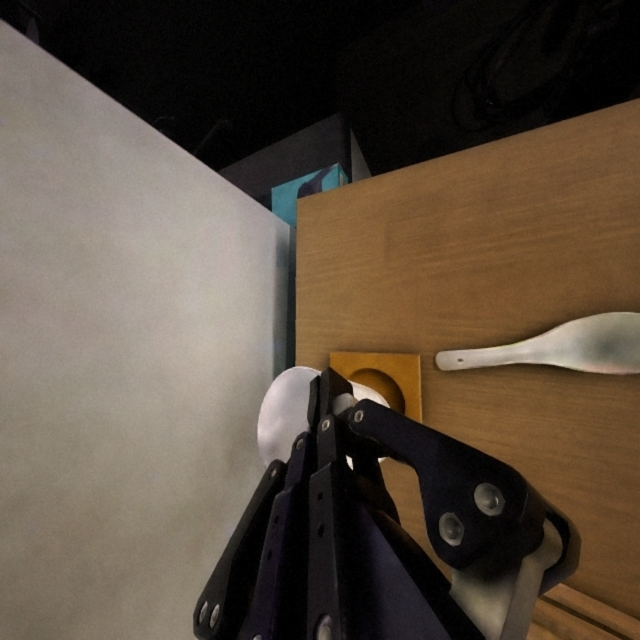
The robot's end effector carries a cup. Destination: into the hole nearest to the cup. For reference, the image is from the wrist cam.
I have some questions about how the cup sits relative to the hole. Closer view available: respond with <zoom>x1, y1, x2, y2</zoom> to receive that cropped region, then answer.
<zoom>220, 290, 500, 570</zoom>
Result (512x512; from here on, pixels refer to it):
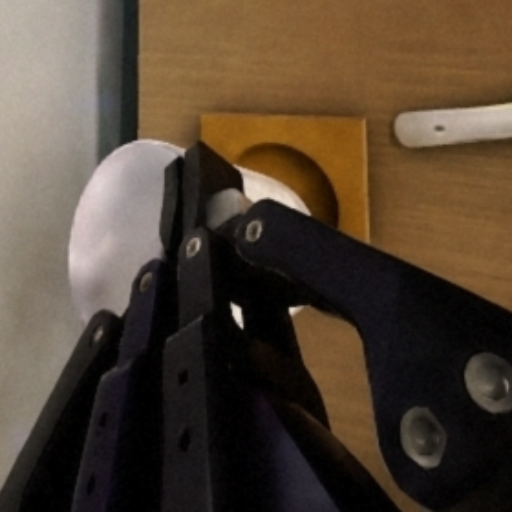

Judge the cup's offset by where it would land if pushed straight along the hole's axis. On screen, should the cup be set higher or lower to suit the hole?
higher

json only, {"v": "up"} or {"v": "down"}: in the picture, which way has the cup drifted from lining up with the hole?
{"v": "down"}

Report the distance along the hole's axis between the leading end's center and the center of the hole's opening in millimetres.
Unclear at this size: roughly 25 to 52 mm. A closer look would help.

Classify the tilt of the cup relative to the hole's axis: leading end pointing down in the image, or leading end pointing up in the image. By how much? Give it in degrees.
Down, 17 degrees

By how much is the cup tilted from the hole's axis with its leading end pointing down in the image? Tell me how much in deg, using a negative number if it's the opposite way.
17

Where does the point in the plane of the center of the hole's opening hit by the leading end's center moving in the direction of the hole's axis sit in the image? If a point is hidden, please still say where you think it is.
(278, 219)

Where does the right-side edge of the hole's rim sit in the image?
(339, 211)

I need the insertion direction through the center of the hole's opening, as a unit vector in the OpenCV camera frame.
[0.46, 0.03, 0.89]

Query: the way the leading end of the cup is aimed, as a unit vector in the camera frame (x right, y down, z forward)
[0.63, 0.32, 0.71]

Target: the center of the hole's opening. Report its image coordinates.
(276, 202)

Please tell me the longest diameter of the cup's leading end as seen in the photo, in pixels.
147 px

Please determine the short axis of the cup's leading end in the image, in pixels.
115 px

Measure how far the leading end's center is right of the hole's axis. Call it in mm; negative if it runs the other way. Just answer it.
1

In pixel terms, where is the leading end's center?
(257, 244)

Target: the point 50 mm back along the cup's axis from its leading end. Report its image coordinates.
(193, 243)

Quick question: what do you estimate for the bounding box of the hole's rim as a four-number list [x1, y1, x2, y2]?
[220, 143, 339, 264]

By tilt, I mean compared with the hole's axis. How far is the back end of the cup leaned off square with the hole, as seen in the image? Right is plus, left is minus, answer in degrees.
-14°
